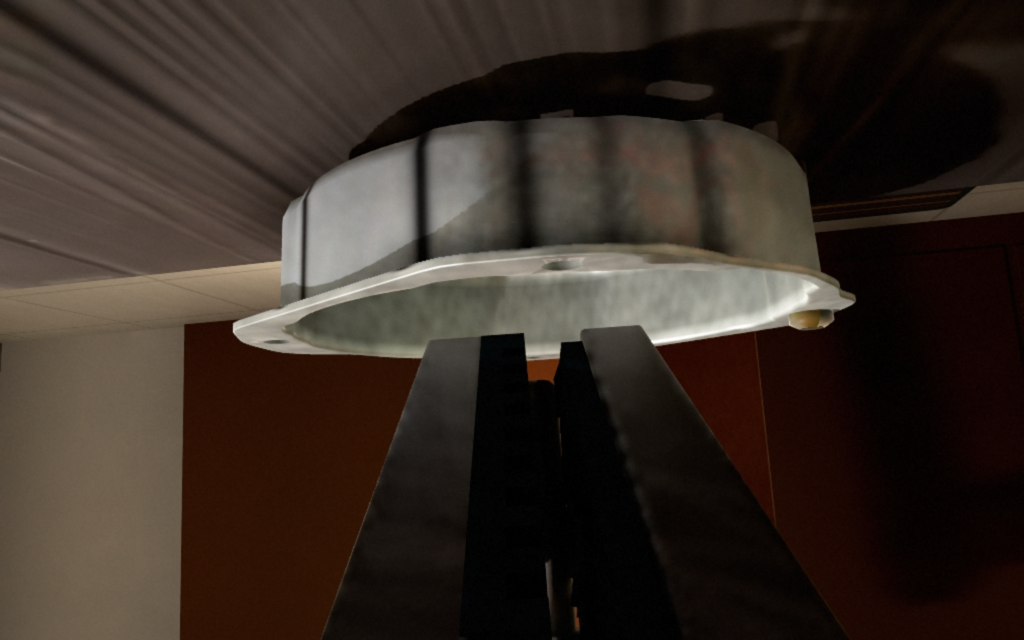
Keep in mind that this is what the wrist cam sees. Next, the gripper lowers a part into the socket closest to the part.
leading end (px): (536, 382)

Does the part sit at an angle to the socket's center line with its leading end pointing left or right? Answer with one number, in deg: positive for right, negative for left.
-1

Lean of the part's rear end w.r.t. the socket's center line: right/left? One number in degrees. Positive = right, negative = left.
+1

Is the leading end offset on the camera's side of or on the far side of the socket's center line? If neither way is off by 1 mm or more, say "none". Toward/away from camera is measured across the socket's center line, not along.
camera's side
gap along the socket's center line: 13.2 mm
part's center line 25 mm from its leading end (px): (555, 634)

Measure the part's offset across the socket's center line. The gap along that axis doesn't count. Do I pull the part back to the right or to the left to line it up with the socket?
right

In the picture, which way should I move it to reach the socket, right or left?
right
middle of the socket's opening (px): (562, 265)
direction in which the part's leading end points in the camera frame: [-0.07, -0.97, 0.25]
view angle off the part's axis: 80 deg

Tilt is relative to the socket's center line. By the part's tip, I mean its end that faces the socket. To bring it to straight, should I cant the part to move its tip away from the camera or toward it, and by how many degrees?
Tip toward the camera, 5°
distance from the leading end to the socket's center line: 5.1 mm
